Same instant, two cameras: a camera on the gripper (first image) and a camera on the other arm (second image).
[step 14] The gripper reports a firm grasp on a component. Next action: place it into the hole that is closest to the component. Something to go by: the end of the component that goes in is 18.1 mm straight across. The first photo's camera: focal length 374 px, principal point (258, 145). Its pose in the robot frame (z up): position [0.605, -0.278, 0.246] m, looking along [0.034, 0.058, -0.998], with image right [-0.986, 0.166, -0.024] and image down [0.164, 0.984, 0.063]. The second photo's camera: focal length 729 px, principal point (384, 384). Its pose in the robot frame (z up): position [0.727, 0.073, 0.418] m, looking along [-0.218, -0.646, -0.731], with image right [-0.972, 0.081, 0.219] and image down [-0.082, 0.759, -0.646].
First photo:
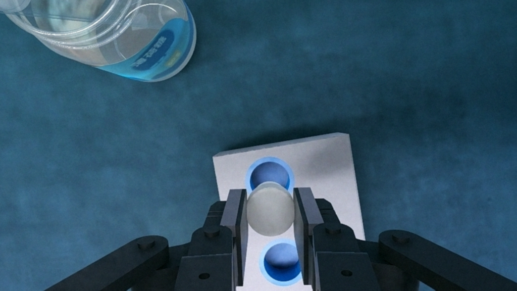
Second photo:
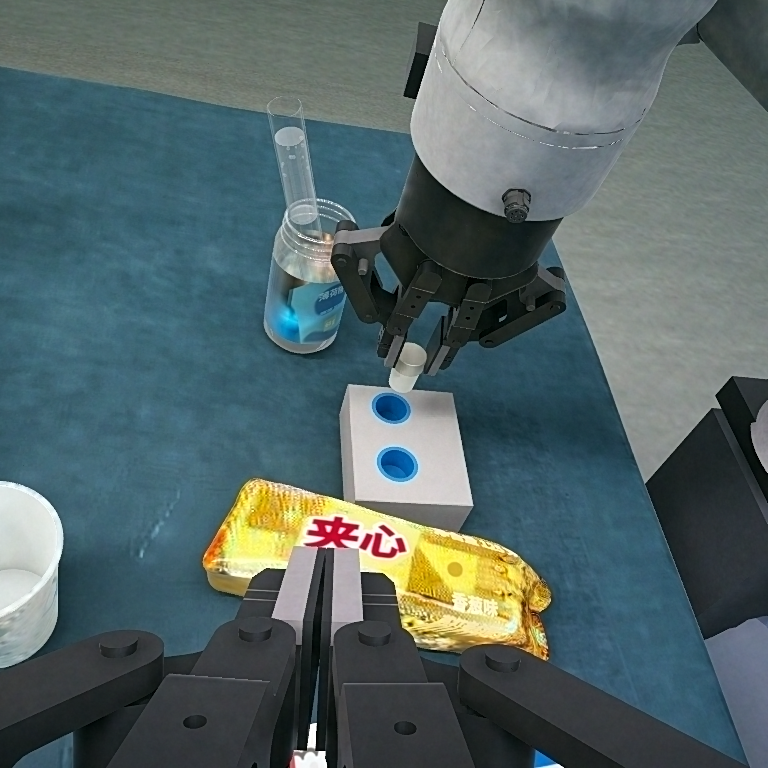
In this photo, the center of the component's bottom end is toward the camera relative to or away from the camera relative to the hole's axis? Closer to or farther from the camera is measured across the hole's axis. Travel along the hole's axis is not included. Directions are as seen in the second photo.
toward
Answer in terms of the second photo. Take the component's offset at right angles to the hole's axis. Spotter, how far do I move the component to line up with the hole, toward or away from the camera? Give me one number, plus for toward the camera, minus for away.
-3.3 mm
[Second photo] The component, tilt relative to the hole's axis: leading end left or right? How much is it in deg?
0°
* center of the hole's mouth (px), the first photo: (269, 181)
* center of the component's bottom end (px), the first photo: (269, 197)
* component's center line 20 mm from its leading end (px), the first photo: (270, 206)
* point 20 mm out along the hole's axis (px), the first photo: (270, 187)
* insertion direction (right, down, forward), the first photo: [0.02, -0.06, 1.00]
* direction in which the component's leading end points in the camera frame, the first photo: [0.02, -0.06, 1.00]
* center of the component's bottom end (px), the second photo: (400, 384)
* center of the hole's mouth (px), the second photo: (391, 407)
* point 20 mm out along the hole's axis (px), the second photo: (397, 389)
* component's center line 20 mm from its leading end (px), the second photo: (408, 364)
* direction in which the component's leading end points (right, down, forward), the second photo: [-0.22, 0.65, 0.73]
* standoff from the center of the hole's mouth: 29.6 mm
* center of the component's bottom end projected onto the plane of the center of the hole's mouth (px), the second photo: (390, 411)
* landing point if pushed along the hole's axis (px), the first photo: (269, 187)
